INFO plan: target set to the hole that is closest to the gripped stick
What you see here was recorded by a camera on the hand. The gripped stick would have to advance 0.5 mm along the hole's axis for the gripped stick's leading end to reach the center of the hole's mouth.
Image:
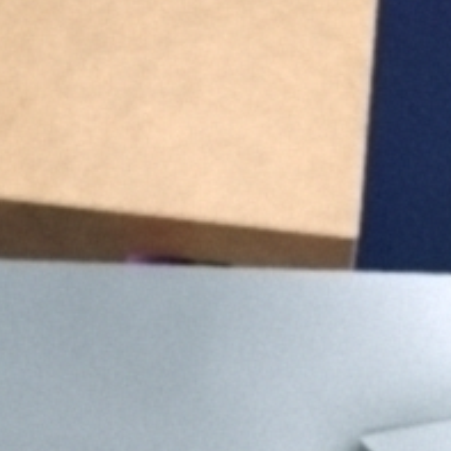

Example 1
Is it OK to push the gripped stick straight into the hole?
Not yet. Tilt the gripped stick's tail end 5° to the left and 10° further from the camera, pivoting on its leading end. Shift the gripped stick 5.6 mm to the right and 4.2 mm further from the camera. Then slide it straight in.

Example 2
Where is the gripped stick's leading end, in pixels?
(155, 258)

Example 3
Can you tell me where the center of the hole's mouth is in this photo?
(201, 286)

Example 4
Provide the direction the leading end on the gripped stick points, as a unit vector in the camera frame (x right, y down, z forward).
[0.04, -0.63, 0.77]

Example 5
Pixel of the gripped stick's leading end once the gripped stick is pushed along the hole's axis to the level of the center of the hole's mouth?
(155, 255)

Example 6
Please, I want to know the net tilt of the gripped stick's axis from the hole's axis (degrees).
11
